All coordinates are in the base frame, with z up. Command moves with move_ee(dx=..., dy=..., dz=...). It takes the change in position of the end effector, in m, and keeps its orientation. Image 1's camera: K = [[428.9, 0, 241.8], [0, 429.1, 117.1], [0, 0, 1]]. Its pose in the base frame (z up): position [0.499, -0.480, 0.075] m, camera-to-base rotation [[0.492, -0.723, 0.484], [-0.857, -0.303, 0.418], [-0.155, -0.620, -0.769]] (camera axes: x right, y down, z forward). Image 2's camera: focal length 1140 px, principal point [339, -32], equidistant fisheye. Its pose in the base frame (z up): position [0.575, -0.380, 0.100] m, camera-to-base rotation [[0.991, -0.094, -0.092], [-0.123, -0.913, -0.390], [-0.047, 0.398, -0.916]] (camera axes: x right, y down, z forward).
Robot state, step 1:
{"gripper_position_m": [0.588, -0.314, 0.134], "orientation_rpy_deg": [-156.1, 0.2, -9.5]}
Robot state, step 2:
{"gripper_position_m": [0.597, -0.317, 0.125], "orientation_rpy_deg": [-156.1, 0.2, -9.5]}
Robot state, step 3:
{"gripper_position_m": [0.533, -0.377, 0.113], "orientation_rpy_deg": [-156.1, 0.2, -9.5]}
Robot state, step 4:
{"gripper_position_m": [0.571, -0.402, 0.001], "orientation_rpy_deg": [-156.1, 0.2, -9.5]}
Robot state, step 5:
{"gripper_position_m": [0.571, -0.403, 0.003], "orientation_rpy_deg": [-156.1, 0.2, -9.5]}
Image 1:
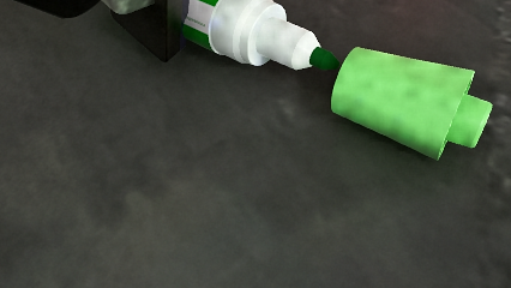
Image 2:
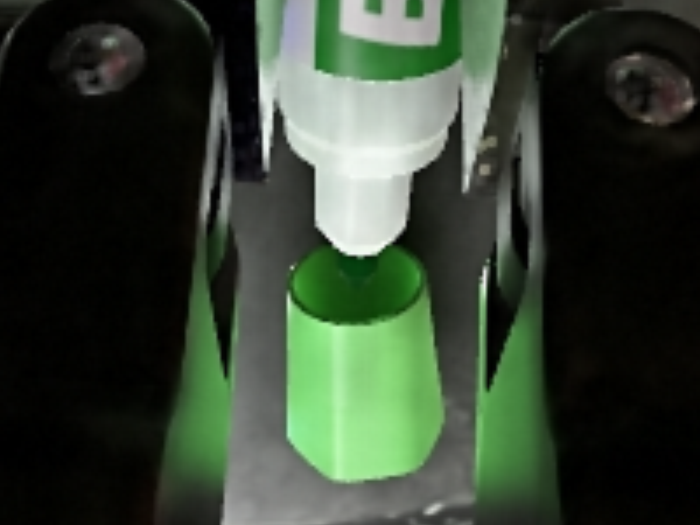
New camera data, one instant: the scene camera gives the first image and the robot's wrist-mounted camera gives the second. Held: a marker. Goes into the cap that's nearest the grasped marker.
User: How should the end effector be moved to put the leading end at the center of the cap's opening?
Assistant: move_ee(dx=0.000, dy=-0.002, dz=-0.003)
